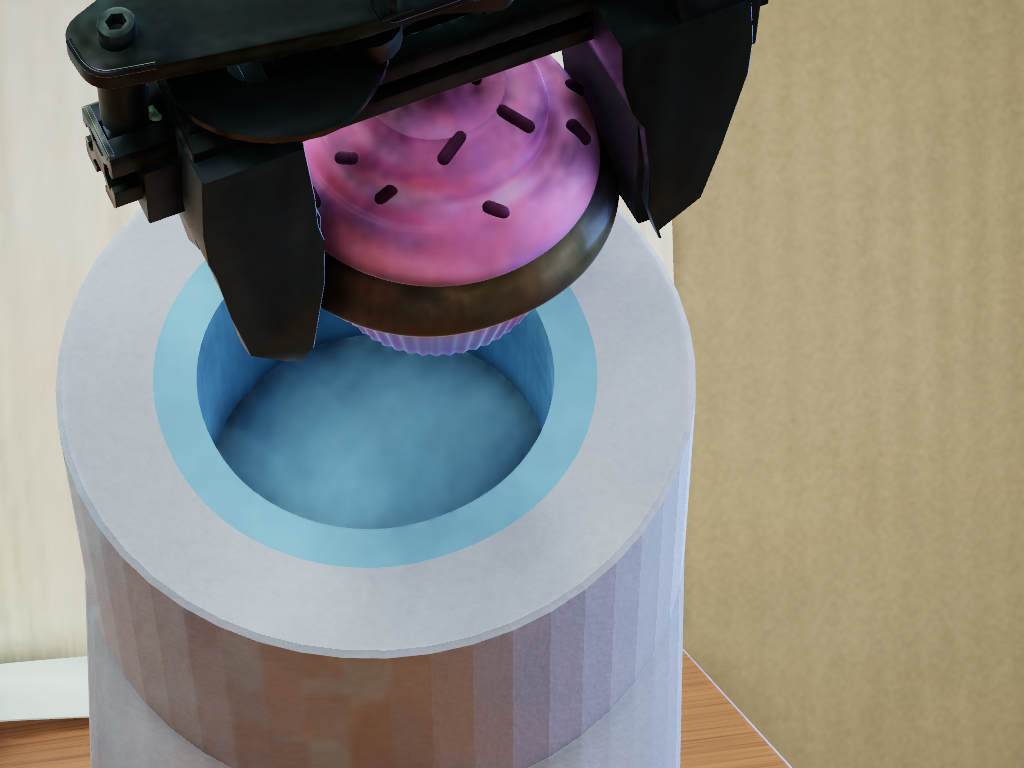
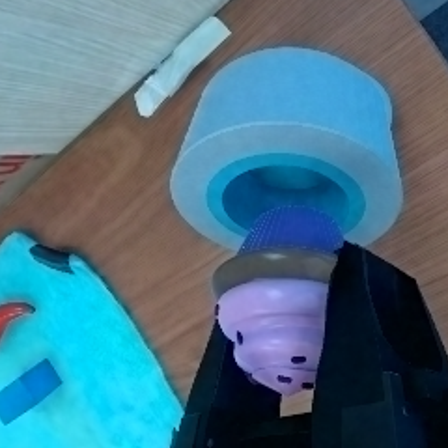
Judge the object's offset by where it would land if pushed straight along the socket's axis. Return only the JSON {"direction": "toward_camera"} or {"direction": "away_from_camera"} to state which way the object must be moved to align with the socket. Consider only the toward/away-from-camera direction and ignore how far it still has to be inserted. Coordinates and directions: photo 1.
{"direction": "toward_camera"}
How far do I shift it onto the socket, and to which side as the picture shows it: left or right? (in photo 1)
9 mm to the left
